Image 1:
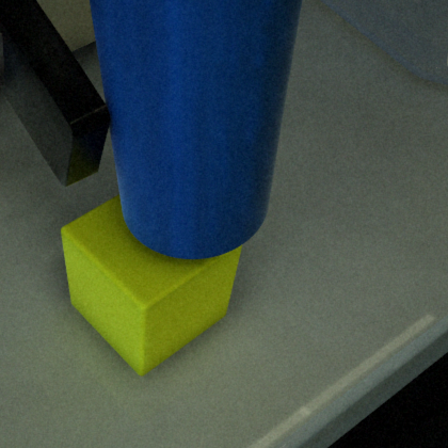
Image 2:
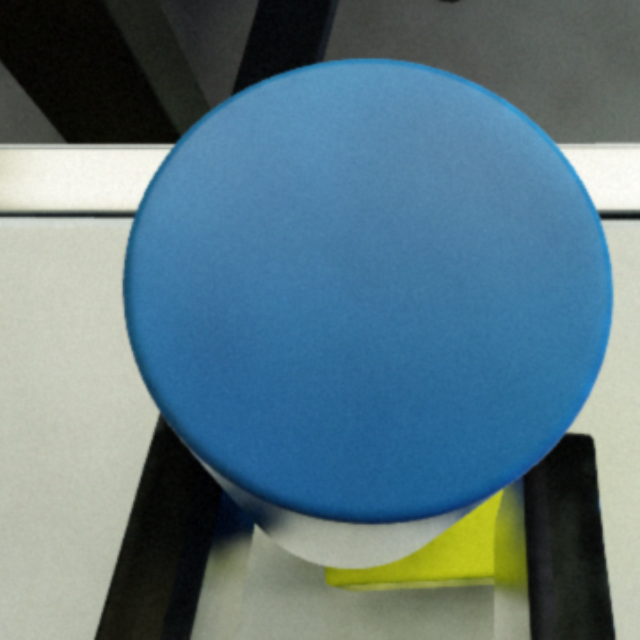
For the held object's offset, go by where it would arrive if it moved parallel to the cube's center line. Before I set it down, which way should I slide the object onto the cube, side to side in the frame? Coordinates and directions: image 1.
Left
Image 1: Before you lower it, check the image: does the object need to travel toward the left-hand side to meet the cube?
Yes
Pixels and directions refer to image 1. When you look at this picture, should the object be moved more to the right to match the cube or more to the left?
left
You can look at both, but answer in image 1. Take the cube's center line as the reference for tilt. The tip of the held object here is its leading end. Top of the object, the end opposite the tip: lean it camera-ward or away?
Away
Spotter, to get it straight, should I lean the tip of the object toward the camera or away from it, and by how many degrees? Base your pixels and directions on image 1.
Toward the camera, 4°
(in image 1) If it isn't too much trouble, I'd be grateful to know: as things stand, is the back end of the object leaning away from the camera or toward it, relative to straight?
Toward
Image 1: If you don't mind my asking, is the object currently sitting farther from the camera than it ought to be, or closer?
farther
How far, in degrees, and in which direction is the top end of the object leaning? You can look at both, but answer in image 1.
6° to the left
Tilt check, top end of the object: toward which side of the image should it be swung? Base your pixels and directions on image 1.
Right
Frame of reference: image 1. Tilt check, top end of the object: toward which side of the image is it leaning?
Left
